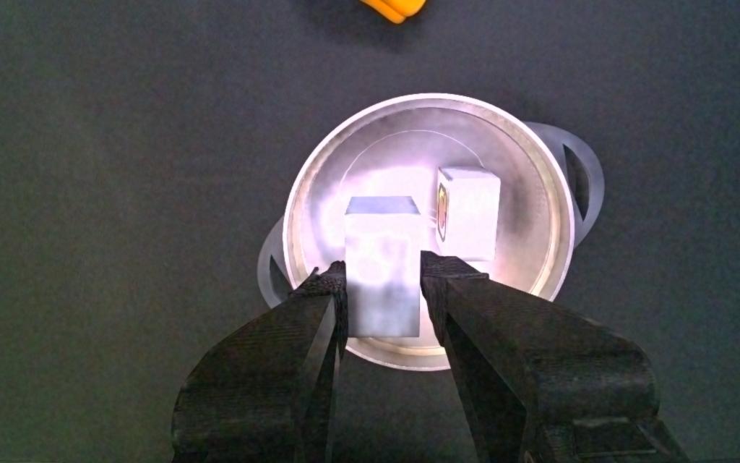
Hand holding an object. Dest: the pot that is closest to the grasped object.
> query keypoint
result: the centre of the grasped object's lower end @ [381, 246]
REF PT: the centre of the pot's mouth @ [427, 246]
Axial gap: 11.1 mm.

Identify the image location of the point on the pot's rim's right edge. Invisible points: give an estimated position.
[570, 219]

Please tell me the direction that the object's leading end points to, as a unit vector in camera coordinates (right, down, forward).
[0.02, -0.23, 0.97]

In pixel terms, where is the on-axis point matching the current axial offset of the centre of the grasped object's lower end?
[431, 255]

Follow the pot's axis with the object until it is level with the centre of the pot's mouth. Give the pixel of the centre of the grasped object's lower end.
[381, 237]

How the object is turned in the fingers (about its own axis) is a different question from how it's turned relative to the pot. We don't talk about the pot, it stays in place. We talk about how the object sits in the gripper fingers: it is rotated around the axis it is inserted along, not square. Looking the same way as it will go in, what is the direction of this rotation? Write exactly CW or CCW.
CW

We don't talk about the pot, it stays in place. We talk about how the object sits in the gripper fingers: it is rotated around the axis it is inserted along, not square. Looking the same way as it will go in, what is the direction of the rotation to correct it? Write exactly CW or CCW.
CCW

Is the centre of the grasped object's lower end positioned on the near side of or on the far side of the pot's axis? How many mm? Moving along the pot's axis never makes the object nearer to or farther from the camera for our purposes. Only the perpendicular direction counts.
near side, 7.4 mm

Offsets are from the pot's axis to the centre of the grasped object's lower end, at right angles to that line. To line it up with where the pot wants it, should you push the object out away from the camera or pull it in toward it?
Push out

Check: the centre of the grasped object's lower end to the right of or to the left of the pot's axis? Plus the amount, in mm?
left, 17.7 mm

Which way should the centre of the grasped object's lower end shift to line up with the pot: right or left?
right

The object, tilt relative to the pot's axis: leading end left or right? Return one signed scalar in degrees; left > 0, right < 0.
1

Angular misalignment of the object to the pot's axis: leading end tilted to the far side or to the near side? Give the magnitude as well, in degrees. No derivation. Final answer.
far side, 4°

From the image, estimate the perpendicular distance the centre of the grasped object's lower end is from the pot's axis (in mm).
19.1 mm
